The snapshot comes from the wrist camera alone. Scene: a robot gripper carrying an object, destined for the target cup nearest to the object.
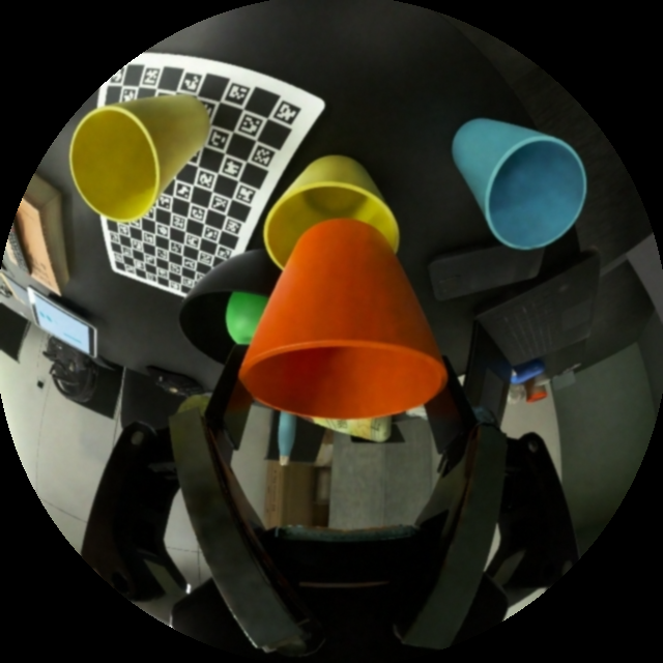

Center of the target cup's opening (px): [330, 244]
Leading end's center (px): [343, 260]
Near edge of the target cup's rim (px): [332, 186]
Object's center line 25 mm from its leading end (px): [343, 290]
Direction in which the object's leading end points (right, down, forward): [0.03, -0.82, 0.57]
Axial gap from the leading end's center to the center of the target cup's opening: 4.3 mm
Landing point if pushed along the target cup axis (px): [343, 255]
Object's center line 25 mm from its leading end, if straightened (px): [342, 293]
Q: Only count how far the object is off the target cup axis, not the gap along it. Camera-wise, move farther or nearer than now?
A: Nearer
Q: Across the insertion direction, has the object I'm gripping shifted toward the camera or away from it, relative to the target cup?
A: It has shifted away from the camera.
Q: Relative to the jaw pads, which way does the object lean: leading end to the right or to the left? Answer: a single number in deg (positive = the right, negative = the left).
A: 0.3
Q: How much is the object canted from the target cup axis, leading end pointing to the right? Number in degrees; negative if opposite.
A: -0.9
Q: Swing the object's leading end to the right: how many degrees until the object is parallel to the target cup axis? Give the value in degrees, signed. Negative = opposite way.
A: 0.9
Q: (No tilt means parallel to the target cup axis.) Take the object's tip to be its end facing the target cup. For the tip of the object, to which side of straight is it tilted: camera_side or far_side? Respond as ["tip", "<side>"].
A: ["tip", "far_side"]
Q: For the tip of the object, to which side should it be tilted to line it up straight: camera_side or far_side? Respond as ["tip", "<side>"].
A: ["tip", "camera_side"]
